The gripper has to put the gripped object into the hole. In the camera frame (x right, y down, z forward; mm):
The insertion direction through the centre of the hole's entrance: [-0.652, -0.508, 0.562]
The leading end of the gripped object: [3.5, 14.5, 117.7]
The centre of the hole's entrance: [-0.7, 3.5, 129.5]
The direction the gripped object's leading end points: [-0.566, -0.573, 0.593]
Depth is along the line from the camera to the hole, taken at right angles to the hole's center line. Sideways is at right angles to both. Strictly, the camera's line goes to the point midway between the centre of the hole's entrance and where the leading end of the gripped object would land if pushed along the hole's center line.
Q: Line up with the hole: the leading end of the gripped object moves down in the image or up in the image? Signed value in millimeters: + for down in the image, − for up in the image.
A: -6.3
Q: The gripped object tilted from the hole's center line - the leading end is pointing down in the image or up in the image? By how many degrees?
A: 6° up
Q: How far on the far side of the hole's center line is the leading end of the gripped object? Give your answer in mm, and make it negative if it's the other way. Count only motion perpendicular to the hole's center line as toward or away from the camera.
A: -3.7
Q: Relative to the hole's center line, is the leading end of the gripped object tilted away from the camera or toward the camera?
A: away
